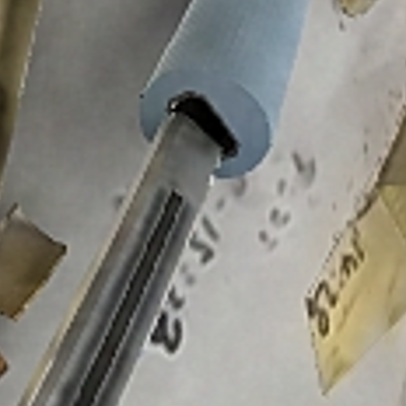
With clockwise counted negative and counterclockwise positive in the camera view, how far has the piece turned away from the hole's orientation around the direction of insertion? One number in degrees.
+11°

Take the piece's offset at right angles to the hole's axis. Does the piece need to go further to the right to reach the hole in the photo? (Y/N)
Y

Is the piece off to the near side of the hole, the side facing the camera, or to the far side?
far
